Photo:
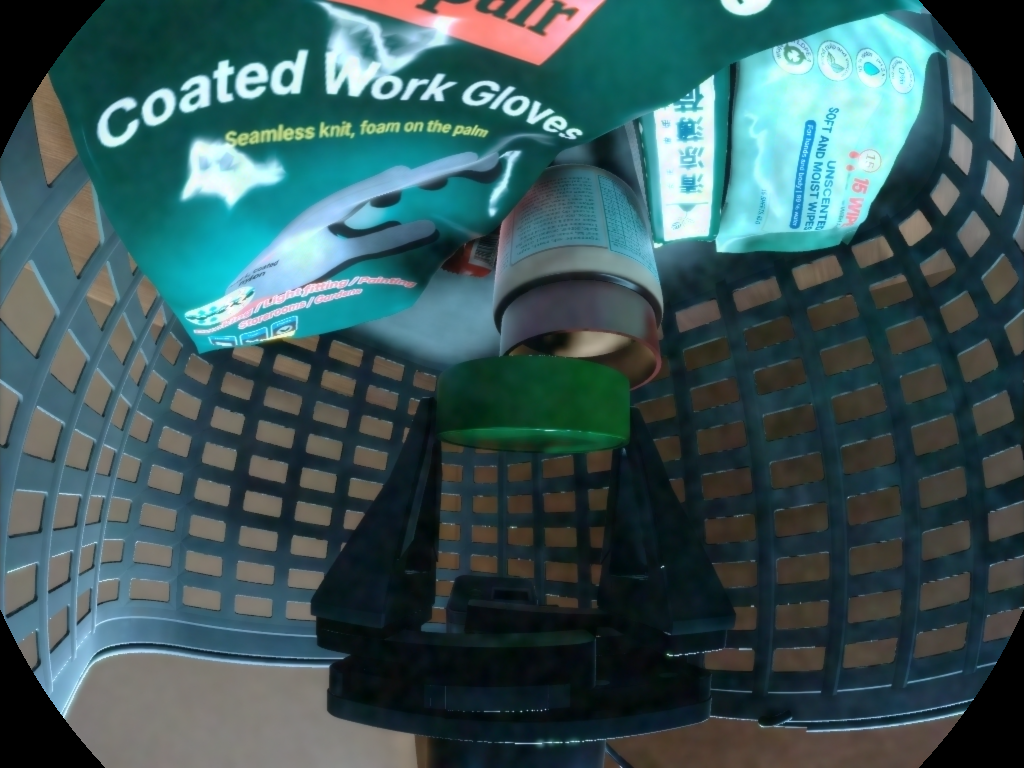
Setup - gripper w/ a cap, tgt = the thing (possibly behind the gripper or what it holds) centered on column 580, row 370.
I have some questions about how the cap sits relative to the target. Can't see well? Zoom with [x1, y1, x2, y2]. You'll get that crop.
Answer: [320, 180, 760, 620]
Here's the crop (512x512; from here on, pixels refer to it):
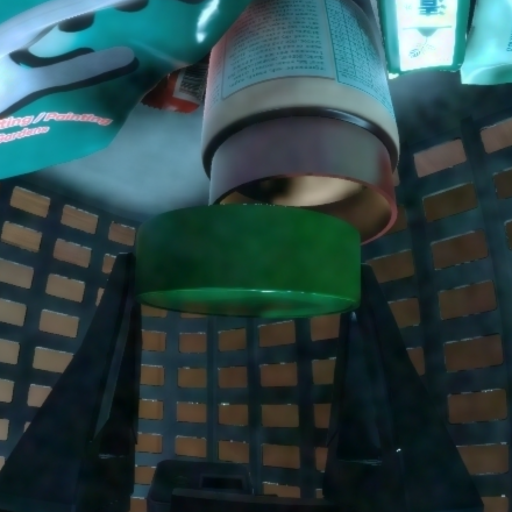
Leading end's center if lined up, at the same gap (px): (303, 241)
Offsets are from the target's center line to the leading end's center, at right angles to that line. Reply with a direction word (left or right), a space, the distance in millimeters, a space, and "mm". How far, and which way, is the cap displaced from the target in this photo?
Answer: left 16.7 mm
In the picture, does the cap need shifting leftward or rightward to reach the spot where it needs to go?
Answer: It needs shifting rightward.
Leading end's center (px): (248, 240)
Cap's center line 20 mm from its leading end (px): (246, 306)
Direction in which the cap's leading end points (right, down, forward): [0.04, -0.96, 0.27]
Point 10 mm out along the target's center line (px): (303, 251)
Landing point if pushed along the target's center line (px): (249, 220)
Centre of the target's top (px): (303, 221)
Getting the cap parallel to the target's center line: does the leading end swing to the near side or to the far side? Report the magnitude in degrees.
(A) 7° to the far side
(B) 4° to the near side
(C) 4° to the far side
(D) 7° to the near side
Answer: A
